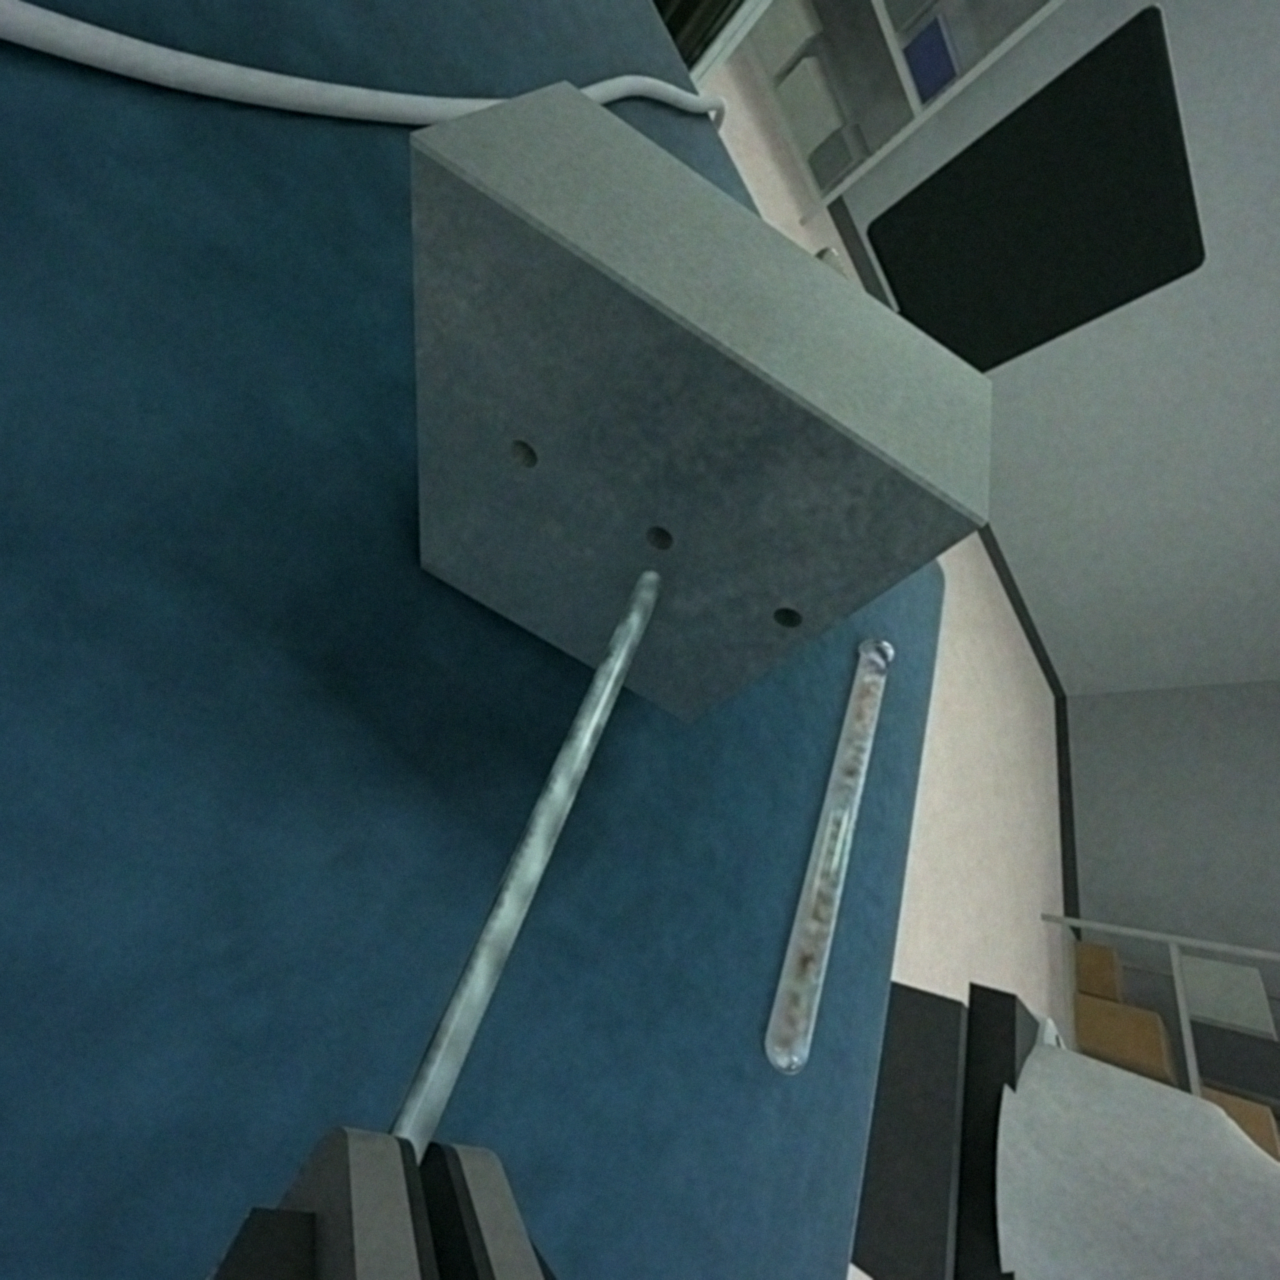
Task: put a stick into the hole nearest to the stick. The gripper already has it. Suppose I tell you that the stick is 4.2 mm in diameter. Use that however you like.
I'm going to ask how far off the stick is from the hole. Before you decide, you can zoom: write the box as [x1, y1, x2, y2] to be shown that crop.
[520, 460, 780, 720]
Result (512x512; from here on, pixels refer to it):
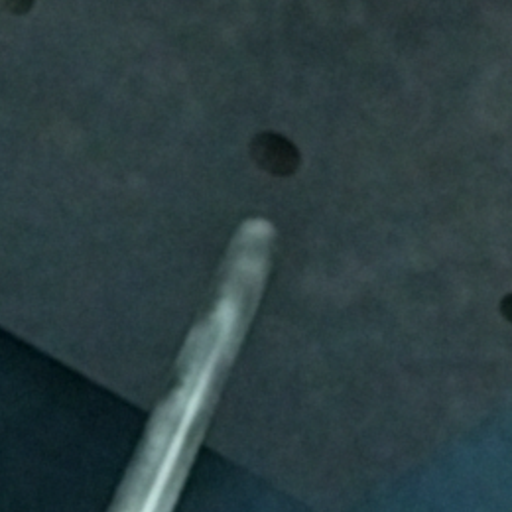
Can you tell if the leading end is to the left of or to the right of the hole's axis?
right
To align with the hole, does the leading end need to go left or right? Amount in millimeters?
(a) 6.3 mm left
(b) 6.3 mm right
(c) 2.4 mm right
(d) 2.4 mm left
d
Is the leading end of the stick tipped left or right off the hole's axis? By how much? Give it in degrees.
left, 4 deg
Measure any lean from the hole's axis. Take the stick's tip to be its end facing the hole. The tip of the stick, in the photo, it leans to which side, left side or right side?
left
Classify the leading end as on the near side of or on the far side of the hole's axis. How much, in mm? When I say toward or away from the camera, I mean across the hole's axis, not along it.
far side, 1.4 mm
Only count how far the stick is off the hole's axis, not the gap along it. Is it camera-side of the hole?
No.
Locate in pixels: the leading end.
(262, 229)
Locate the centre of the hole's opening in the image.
(274, 154)
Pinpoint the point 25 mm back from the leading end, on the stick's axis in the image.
(162, 460)
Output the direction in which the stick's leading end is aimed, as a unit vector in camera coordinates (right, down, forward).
[0.33, -0.79, 0.52]
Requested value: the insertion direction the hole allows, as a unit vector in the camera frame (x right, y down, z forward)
[0.39, -0.75, 0.54]
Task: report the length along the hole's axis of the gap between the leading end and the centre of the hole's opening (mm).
7.5 mm
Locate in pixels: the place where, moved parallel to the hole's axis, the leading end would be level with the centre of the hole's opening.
(292, 175)
